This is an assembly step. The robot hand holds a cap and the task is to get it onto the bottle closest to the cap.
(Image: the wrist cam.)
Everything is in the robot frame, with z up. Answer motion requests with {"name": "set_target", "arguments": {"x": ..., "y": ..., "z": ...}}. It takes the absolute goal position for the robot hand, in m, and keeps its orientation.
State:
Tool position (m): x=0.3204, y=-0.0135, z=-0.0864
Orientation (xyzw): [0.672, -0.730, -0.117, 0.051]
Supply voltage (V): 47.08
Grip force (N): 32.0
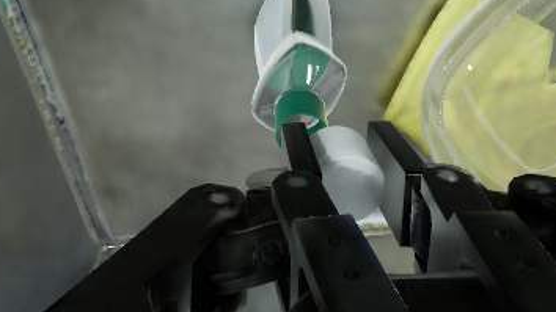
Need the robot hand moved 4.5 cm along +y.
{"name": "set_target", "arguments": {"x": 0.3204, "y": 0.0315, "z": -0.0864}}
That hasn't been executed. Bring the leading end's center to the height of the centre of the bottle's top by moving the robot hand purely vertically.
{"name": "set_target", "arguments": {"x": 0.3204, "y": -0.0135, "z": -0.1165}}
